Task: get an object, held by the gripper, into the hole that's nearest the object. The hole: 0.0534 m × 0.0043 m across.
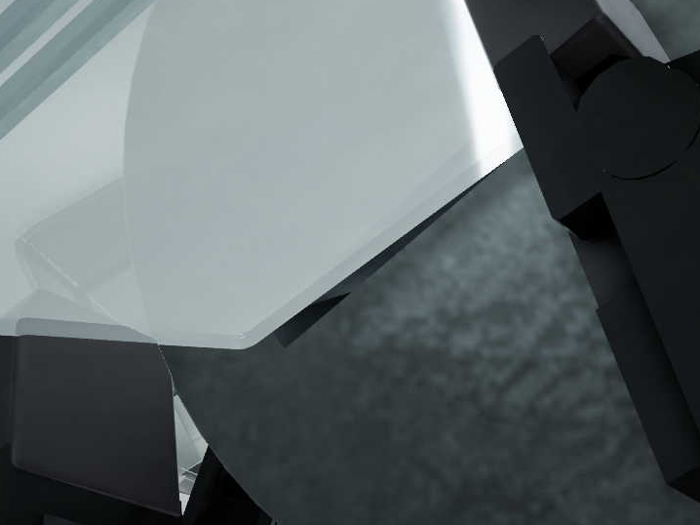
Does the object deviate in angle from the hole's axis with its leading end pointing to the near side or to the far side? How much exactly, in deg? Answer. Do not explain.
3.7 deg to the far side
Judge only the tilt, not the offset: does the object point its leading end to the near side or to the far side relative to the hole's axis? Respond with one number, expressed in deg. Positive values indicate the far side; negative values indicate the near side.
+3.7
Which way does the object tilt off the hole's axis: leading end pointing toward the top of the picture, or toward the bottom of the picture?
down
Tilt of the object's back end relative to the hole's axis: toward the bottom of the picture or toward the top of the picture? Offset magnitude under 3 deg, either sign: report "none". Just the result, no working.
up
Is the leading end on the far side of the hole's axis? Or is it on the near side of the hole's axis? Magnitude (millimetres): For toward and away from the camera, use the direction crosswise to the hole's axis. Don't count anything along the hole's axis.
2.4 mm to the near side
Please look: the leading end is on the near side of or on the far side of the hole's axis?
near side
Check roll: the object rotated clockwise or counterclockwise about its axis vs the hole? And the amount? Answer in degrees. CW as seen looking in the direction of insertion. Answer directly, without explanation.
0.9 deg clockwise
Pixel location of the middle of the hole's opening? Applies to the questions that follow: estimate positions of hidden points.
[419, 209]
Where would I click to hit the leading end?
[414, 219]
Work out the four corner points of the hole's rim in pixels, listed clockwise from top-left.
[265, 320], [582, 41], [607, 74], [283, 349]
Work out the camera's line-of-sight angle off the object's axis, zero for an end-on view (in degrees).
32.6
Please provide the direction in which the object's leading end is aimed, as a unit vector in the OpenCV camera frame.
[0.47, 0.18, 0.86]
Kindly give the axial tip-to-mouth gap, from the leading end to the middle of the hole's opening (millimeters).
5.1
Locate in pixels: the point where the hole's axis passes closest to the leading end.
[394, 215]
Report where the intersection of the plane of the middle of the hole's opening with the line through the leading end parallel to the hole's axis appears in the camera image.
[438, 213]
